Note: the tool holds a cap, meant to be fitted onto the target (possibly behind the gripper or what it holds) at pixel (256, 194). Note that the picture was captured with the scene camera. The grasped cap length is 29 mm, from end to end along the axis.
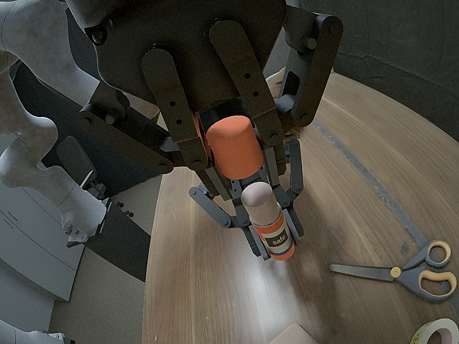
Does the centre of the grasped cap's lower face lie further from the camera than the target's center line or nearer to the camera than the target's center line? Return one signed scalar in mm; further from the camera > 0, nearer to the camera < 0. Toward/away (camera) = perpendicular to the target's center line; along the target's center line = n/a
2
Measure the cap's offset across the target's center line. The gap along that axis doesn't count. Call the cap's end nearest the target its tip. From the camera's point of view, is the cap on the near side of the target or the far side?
The far side.
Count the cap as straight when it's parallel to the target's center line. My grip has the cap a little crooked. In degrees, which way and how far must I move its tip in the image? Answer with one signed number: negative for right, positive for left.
-3.9°
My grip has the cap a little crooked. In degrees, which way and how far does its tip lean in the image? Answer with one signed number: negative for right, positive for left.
3.9°
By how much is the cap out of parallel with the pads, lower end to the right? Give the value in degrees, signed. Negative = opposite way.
0.4
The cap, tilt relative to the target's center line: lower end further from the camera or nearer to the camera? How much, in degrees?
further, 1.1°
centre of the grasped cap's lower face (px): (242,164)
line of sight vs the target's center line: 44.0°
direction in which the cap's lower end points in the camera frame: [0.32, 0.72, 0.62]
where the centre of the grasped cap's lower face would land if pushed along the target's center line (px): (255,192)
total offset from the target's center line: 2 mm
